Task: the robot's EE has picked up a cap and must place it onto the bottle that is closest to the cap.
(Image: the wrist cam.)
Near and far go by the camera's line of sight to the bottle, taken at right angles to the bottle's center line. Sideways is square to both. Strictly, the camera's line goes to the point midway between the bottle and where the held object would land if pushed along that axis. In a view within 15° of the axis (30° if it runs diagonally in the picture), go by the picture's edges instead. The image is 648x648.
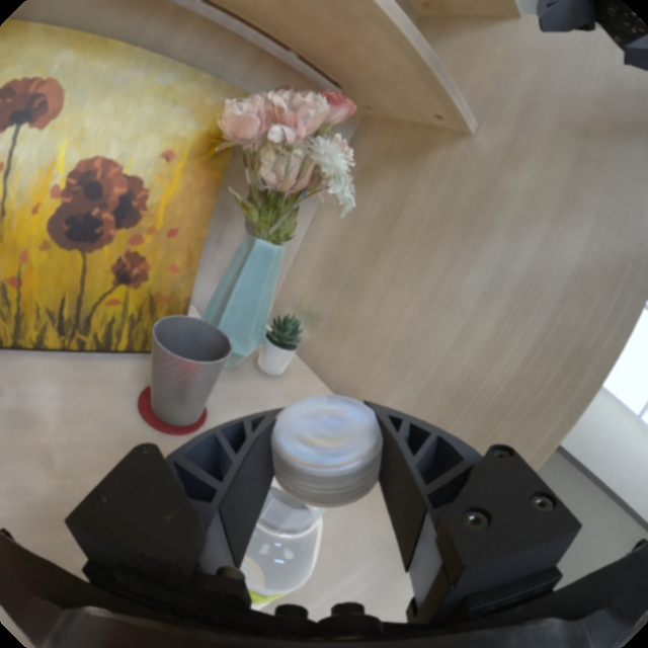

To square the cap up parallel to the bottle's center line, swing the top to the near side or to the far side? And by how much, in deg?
12 deg to the far side

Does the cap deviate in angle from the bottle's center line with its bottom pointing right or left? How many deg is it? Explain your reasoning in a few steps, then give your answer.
Bottom at (327, 464)
20 mm back along its center line: (327, 427)
If it were straight, that would be at (351, 429)
The difference has a component of 21.7 px left
At about 2.89 px/mm, that's 21.7 / 2.89 = 7.5 mm
Its top leans asin(7.5 / 20) = 22° that way, so its bottom points right
Answer: 22 deg right
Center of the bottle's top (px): (298, 477)
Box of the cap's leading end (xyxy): [273, 429, 381, 508]
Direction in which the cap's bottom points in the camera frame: [0.00, 0.92, 0.39]
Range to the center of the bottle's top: 12.9 cm
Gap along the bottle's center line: 14.5 mm
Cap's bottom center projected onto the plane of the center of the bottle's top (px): (312, 485)
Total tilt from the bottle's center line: 25 deg
